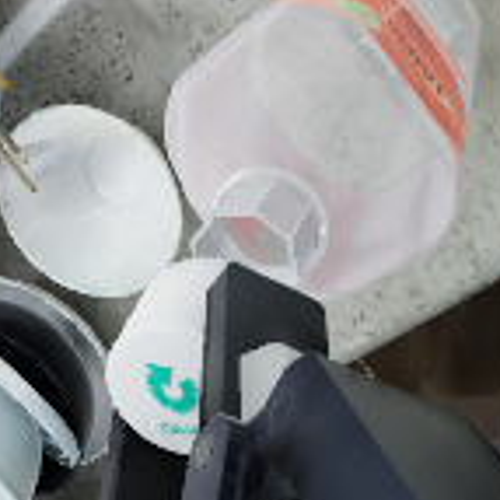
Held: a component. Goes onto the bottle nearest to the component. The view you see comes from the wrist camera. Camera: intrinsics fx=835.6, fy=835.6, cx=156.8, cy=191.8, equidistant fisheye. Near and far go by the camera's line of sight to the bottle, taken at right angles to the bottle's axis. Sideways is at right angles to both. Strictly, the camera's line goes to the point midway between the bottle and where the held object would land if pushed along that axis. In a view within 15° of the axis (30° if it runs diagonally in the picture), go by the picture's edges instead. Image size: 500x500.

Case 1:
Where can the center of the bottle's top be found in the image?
(243, 260)
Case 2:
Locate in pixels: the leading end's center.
(218, 328)
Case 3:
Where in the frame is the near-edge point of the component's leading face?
(256, 271)
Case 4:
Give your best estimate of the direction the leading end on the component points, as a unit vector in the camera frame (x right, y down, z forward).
[0.36, -0.39, 0.85]
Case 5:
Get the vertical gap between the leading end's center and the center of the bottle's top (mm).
31.9
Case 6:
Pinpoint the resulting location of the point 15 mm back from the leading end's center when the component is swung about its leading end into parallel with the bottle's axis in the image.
(192, 368)
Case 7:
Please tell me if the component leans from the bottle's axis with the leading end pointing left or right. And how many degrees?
2° left
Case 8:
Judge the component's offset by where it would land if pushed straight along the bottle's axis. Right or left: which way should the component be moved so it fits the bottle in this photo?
left
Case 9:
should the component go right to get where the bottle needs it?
no
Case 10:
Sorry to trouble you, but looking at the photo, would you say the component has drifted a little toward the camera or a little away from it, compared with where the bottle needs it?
toward
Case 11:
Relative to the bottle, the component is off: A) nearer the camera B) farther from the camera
A
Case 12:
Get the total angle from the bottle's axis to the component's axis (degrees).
2
